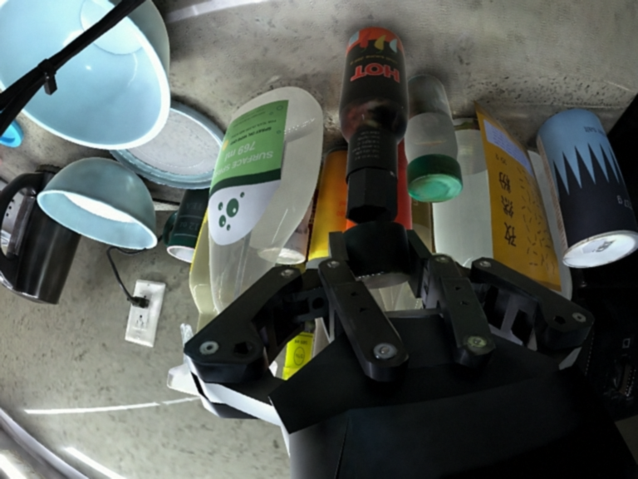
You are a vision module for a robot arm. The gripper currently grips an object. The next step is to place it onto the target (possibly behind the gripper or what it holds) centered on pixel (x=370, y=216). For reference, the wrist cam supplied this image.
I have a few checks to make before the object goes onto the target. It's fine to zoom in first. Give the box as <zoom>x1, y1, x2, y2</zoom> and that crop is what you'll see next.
<zoom>290, 150, 440, 300</zoom>
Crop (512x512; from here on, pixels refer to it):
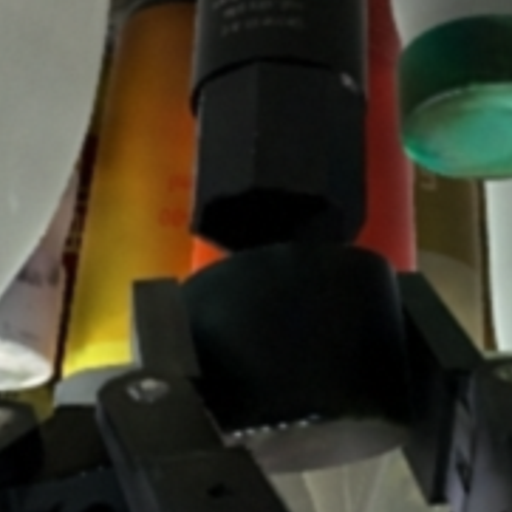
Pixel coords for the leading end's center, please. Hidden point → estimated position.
(285, 287)
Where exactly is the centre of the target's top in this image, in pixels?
(275, 226)
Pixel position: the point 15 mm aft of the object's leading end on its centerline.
(296, 381)
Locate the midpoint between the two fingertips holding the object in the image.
(274, 327)
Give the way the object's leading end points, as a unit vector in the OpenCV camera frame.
[-0.05, -0.93, 0.36]
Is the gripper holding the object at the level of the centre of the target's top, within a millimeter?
no
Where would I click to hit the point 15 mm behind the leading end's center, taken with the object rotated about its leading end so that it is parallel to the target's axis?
(280, 381)
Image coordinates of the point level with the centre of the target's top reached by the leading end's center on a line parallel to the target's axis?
(287, 222)
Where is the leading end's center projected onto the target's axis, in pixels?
(272, 291)
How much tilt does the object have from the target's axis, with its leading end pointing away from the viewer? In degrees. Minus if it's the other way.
-1
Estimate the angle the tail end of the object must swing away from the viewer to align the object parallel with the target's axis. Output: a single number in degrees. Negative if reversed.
-1
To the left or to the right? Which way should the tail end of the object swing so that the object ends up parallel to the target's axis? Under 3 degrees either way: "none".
left
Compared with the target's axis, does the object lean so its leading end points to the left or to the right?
left
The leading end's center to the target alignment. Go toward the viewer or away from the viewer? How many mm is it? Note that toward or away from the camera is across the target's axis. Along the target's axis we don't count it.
2 mm away
